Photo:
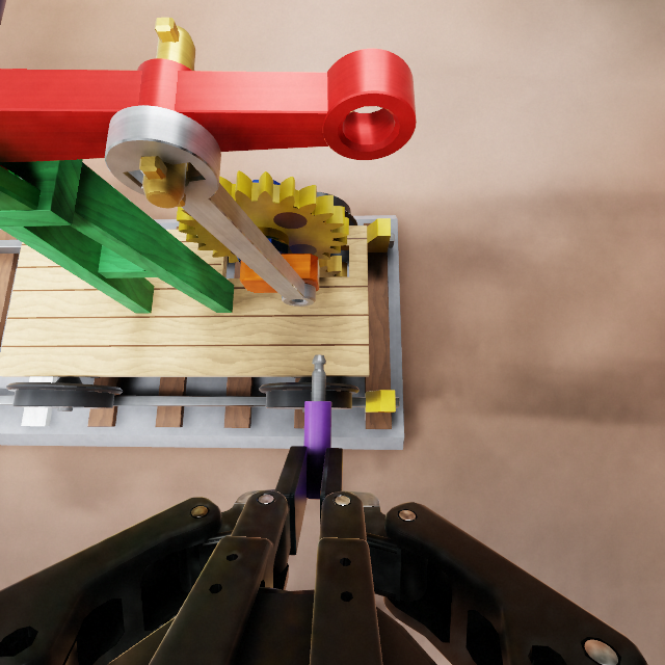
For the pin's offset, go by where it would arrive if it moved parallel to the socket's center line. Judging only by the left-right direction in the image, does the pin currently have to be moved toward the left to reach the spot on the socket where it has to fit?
Yes
